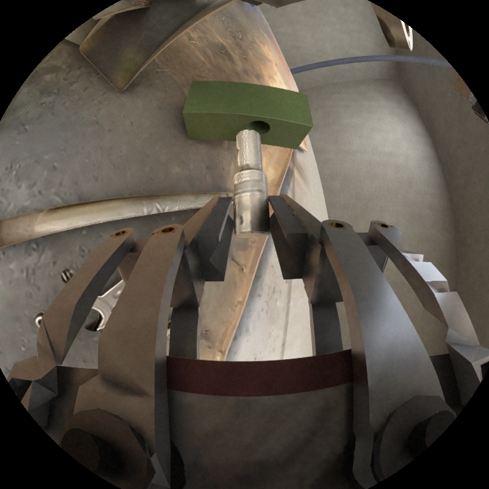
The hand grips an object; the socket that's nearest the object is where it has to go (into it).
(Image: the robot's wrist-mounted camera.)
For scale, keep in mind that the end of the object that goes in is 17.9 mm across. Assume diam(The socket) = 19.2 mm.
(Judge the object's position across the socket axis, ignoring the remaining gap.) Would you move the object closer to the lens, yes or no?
No
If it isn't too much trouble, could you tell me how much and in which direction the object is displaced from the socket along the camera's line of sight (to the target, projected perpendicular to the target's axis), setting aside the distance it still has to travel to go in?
9.8 mm toward the camera
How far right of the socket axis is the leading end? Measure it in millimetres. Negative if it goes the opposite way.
-8.1
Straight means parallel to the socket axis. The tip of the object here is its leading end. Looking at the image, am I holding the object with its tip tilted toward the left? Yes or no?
Yes
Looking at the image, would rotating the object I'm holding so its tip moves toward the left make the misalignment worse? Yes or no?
Yes
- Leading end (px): (248, 136)
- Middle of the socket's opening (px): (258, 127)
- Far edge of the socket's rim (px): (258, 134)
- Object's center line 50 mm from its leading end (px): (251, 197)
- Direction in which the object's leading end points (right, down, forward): [-0.03, -1.00, 0.09]
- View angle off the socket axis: 50°
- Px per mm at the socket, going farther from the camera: 0.7
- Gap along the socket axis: 17.3 mm
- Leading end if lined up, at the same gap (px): (258, 143)
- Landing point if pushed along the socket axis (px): (248, 120)
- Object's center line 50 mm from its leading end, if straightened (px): (246, 197)
